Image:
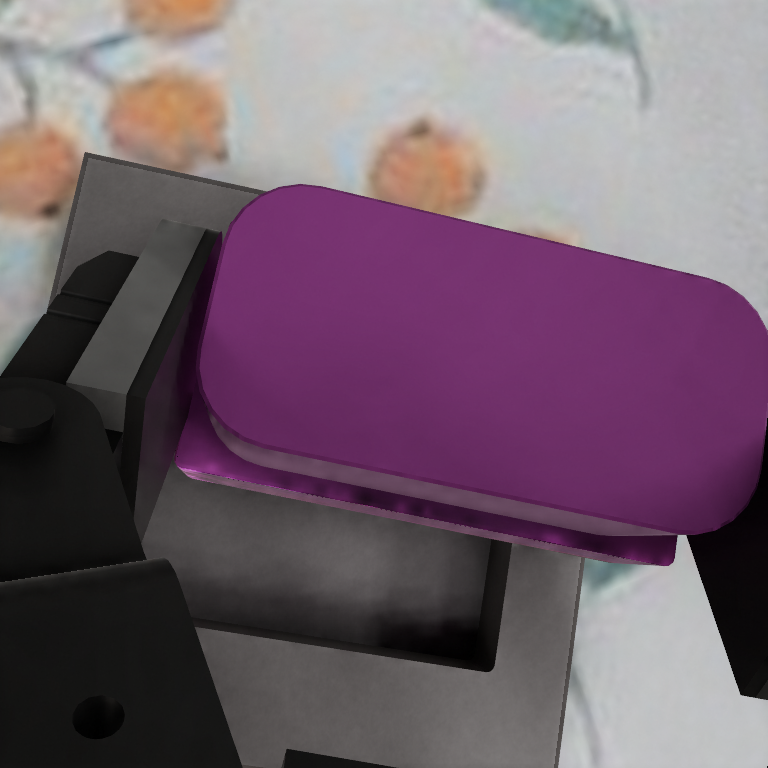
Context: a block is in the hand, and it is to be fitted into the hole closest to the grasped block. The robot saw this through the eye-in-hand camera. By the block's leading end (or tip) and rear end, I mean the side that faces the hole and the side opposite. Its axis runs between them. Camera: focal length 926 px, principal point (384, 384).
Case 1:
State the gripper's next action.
Shift the block 16 mm to the left and 17 mm toward the bottom of the picture. Then guide it straight in.
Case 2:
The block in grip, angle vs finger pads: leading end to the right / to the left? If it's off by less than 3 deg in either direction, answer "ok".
ok
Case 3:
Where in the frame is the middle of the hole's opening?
(309, 530)
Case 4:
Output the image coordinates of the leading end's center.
(425, 412)
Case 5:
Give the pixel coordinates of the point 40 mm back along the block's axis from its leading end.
(495, 360)
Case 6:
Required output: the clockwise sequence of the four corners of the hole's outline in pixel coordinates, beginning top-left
(122, 385), (523, 460), (493, 673), (73, 607)
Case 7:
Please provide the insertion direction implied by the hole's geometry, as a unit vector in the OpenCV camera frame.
[-0.15, 0.15, 0.98]
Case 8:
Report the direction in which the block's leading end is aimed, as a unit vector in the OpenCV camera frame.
[-0.14, 0.17, 0.98]
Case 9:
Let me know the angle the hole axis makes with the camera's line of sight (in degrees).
4 deg
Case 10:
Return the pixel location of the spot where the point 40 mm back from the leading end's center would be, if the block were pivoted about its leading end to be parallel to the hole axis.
(501, 368)
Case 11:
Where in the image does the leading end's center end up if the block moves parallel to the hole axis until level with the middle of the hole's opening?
(405, 424)
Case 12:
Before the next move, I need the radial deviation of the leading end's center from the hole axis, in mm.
23 mm
